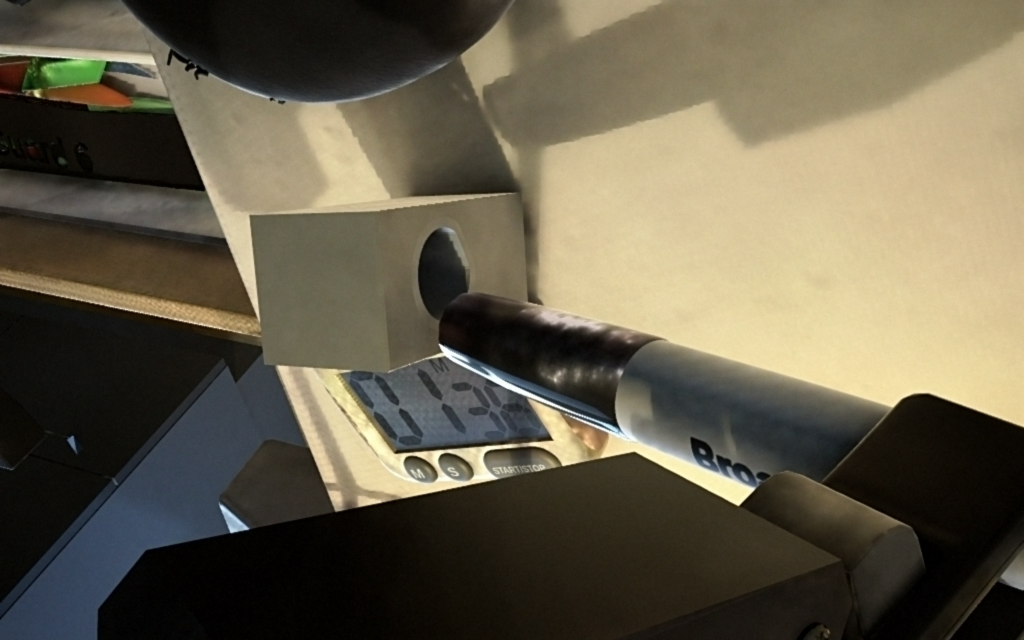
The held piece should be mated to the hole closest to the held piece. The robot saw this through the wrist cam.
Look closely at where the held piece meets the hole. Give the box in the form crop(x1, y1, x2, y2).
crop(320, 100, 740, 520)
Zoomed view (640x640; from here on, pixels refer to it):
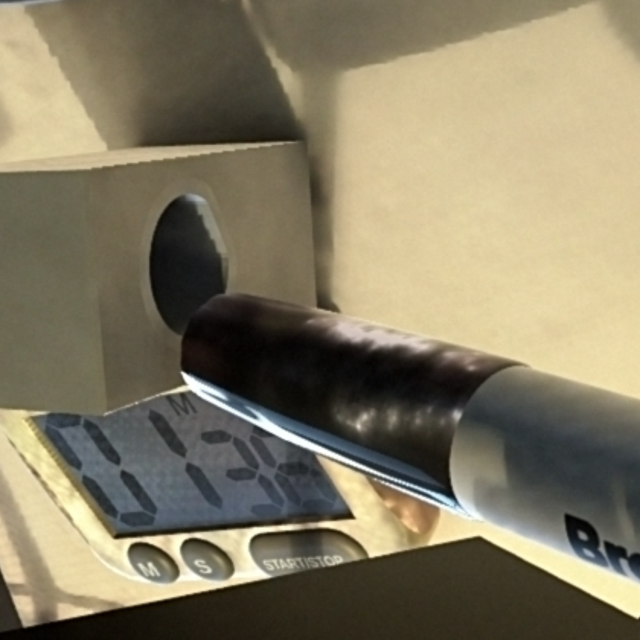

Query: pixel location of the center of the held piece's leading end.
(221, 346)

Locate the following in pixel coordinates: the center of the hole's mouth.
(190, 265)

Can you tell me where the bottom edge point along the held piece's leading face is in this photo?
(213, 400)

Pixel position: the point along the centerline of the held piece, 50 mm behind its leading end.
(491, 439)

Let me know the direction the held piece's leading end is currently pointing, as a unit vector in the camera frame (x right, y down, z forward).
[-0.66, -0.21, 0.73]

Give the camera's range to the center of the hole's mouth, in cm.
22.0 cm

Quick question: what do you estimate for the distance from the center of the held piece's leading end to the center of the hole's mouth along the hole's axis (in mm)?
6.8 mm

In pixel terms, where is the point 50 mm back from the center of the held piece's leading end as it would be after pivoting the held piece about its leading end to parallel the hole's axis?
(566, 359)

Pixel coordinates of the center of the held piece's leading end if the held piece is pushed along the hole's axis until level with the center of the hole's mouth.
(180, 344)

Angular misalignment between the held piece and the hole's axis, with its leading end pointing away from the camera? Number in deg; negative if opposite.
+18

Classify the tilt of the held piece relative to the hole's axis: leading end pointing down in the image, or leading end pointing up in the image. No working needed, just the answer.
up

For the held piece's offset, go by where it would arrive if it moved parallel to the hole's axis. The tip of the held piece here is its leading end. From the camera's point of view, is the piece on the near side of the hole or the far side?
The near side.

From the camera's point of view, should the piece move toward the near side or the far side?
Toward the far side.

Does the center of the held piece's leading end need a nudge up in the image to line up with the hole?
yes
